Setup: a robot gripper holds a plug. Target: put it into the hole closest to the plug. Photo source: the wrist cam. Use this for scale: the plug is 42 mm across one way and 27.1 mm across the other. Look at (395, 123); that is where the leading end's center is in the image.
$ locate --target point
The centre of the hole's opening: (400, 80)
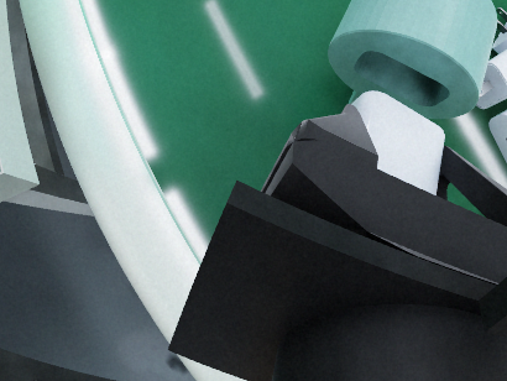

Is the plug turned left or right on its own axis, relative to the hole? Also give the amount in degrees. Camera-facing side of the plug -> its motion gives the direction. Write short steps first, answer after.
Across its leading end, its midline runs from (354, 99) to (433, 146)
Matched to the hole, that would run from (351, 102) to (436, 143)
So it's rolled about 7° right
Answer: right, 7 degrees

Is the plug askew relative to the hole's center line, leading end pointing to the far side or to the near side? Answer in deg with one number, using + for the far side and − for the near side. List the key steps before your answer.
If it were straight, the plug would be seen about 68° from end-on
It's seen about 52° from end-on
Its back end leans 68 - 52 = 16° to the near side, so its leading end points to the far side
Answer: +16

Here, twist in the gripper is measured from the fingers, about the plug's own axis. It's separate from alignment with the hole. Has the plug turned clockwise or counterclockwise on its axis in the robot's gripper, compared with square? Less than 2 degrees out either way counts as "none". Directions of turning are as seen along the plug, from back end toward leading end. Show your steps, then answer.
Across its leading end, its midline runs from (354, 99) to (433, 146)
Square in the fingers, that would run from (352, 102) to (435, 144)
So it's rolled about 5° clockwise
Answer: clockwise

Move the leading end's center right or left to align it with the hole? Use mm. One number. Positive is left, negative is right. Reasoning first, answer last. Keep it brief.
Leading end at (395, 123), hole at (400, 80)
Gap along the axis ≈ 21.5 mm
Pushed straight in, it lands at (410, 81)
Its miss has a component of 9.4 px right
Scale that way ≈ 2.21 px/mm
Offset = 9.4 / 2.21 = 4.3 mm
Answer: +4.3

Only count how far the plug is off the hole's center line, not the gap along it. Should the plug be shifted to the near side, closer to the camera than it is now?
No

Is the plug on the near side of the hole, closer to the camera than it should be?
Yes

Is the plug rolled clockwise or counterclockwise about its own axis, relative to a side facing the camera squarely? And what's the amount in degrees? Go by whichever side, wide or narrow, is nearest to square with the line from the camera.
clockwise, 26 degrees
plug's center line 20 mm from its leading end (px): (386, 162)
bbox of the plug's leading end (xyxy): [346, 89, 444, 153]
